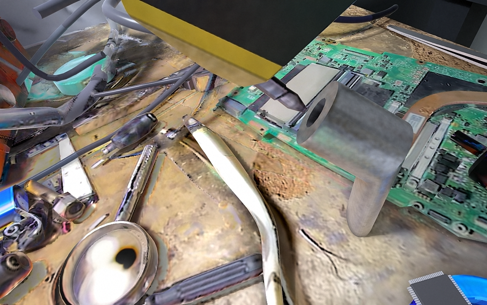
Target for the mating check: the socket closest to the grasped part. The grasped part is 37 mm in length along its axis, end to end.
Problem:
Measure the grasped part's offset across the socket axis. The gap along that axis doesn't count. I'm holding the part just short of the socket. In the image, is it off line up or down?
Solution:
down

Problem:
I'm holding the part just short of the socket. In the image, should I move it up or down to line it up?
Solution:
up

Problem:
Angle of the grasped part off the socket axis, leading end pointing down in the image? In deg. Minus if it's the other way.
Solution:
6

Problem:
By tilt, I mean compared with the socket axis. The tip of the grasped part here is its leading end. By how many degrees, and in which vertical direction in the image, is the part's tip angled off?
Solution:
6° down
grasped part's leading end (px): (305, 110)
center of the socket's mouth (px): (315, 112)
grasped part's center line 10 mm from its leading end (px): (282, 93)
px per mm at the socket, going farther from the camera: 0.7
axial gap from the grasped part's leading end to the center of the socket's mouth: 4 mm
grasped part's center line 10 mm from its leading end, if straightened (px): (280, 96)
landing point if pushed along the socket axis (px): (314, 115)
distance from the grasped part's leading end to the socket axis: 2 mm
